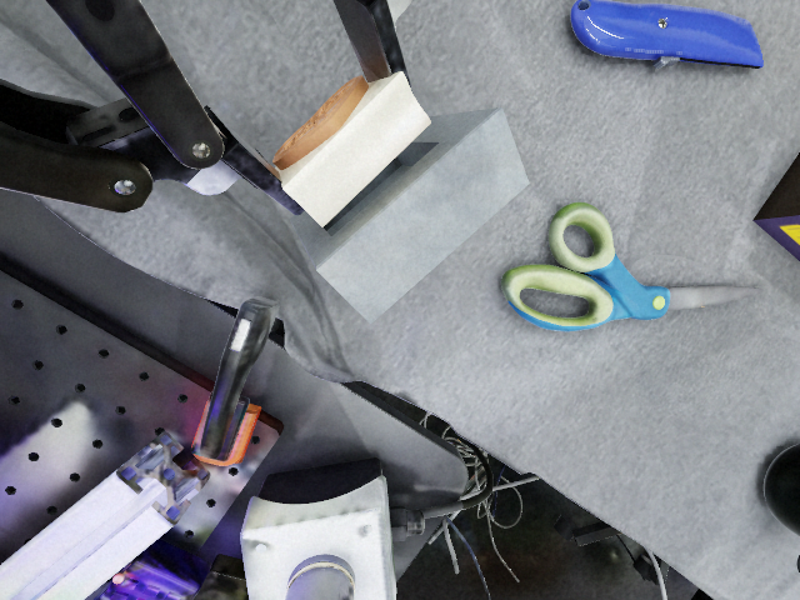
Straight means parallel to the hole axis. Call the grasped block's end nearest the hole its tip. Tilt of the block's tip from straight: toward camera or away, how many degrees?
Away, 2°
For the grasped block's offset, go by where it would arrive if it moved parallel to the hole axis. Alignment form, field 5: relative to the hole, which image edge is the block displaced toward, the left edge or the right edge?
Right edge
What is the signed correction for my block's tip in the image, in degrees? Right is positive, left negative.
-4°
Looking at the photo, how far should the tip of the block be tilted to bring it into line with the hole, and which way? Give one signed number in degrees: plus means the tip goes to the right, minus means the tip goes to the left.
-4°
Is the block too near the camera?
Yes
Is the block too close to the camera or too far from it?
Too close
